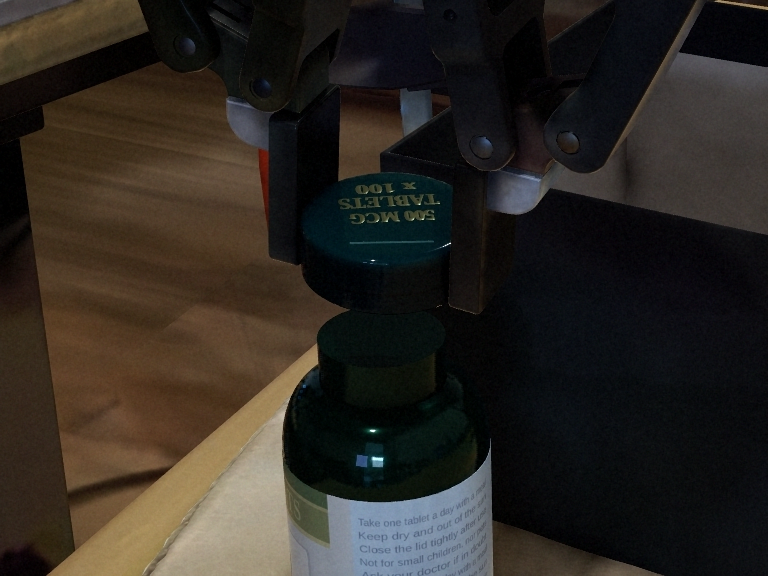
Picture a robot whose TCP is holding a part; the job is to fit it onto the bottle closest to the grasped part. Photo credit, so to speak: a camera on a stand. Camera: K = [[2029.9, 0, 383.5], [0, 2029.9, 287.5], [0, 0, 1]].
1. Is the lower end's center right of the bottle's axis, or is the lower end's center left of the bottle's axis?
Right
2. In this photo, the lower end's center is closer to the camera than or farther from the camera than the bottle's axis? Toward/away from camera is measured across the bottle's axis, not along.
Closer
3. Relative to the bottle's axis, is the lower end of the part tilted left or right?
Left
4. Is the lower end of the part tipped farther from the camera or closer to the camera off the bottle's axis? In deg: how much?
Farther, 4.8 degrees
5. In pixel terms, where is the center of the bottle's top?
(381, 335)
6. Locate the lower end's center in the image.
(389, 267)
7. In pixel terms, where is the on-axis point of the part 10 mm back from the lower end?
(389, 229)
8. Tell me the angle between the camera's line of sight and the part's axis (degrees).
58.0 degrees
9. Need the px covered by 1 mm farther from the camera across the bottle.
2.1
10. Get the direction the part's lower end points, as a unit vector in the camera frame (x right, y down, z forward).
[0.01, 0.84, 0.54]
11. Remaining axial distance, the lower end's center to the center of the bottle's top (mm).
24.2 mm
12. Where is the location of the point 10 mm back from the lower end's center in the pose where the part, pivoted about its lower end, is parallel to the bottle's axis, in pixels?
(388, 227)
